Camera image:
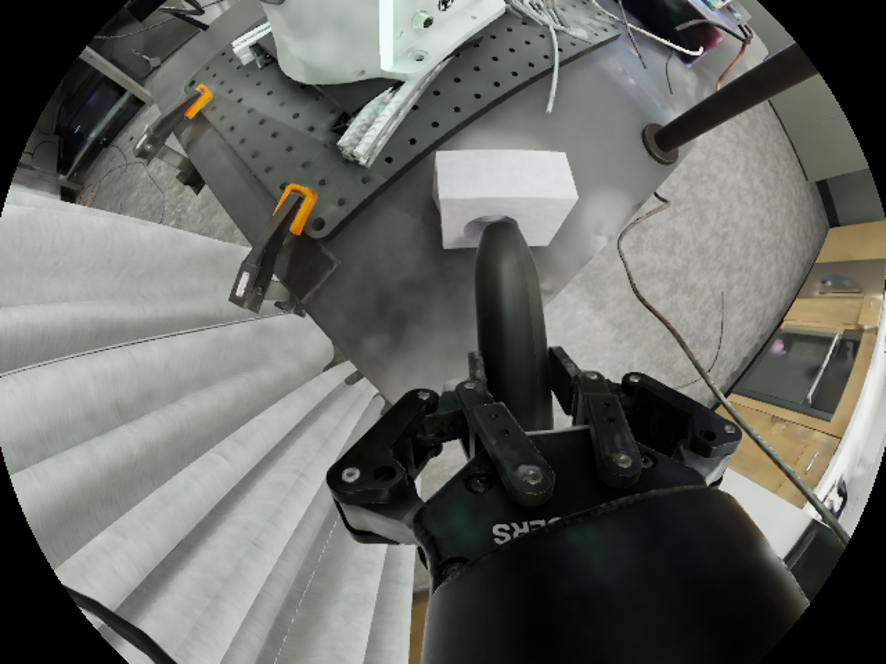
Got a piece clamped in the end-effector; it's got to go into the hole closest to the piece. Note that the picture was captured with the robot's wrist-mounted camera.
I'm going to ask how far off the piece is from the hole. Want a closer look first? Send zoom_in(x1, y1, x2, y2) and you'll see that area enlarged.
zoom_in(340, 160, 610, 430)
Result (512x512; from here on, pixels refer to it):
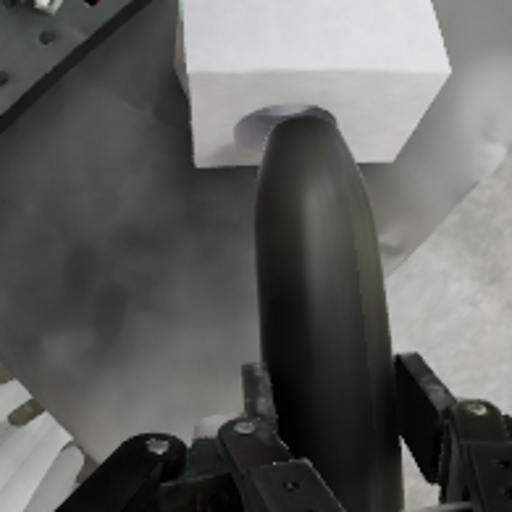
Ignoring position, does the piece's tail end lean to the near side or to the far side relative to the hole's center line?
near side
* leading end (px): (302, 134)
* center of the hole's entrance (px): (285, 130)
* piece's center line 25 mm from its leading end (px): (311, 199)
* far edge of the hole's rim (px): (288, 152)
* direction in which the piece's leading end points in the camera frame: [-0.03, -0.97, 0.26]
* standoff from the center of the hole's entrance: 4.1 mm
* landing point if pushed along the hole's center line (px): (301, 123)
